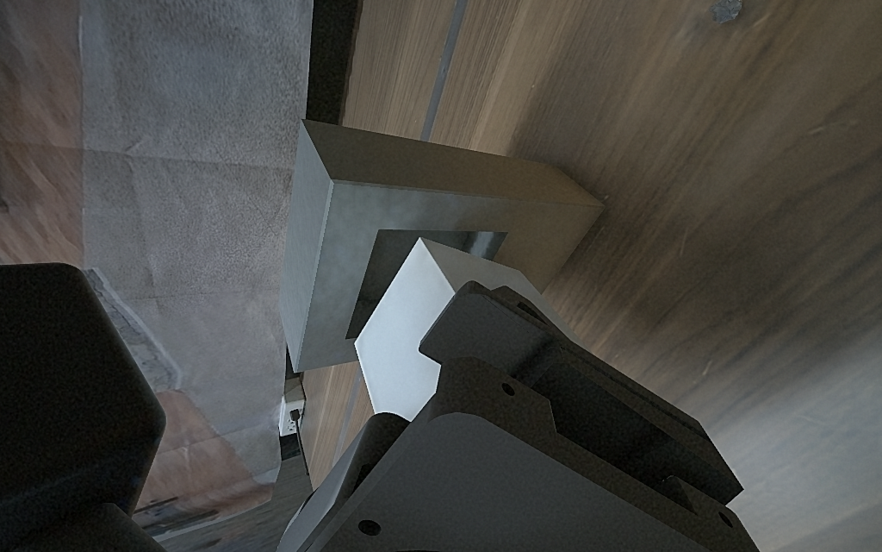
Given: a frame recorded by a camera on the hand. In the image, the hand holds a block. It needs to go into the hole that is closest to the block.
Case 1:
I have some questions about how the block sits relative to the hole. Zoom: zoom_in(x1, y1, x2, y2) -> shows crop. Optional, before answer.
zoom_in(250, 130, 550, 430)
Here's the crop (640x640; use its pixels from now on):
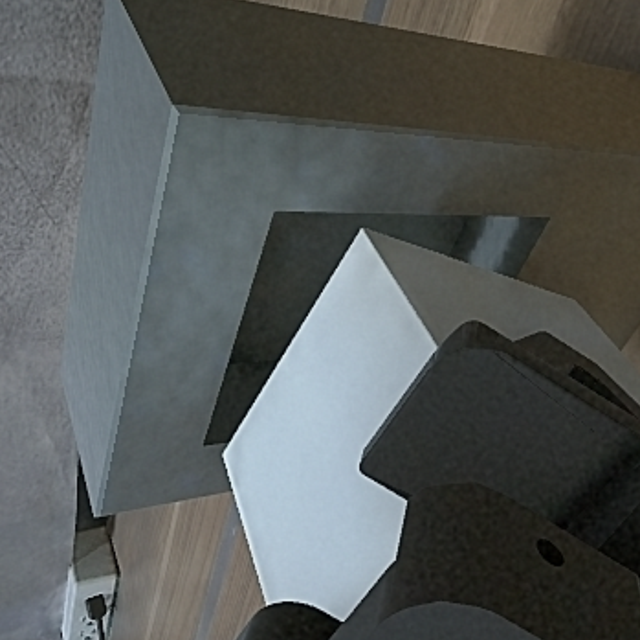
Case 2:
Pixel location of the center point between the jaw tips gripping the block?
(473, 465)
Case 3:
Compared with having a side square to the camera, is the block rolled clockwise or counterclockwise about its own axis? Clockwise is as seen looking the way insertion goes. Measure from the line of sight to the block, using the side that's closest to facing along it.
Counterclockwise
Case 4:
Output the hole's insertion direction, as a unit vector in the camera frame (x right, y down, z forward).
[-0.44, -0.68, 0.59]
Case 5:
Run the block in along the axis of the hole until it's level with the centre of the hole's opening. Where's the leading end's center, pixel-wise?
(386, 341)
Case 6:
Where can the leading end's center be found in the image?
(405, 373)
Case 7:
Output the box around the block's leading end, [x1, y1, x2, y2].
[221, 225, 575, 475]
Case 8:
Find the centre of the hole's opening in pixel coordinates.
(376, 332)
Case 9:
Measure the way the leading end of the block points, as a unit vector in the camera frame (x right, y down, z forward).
[-0.38, -0.62, 0.69]
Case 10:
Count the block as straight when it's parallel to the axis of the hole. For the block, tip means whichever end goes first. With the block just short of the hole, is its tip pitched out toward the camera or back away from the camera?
Back away from the camera
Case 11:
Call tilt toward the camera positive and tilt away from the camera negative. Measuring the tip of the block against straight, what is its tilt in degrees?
-7°
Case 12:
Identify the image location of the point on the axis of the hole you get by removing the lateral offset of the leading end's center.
(395, 364)
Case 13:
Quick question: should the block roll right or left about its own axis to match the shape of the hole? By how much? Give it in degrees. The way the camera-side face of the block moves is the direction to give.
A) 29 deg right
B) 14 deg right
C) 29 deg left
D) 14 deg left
D
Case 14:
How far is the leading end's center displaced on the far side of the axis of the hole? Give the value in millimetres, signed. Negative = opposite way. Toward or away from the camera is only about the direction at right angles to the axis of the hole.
+6
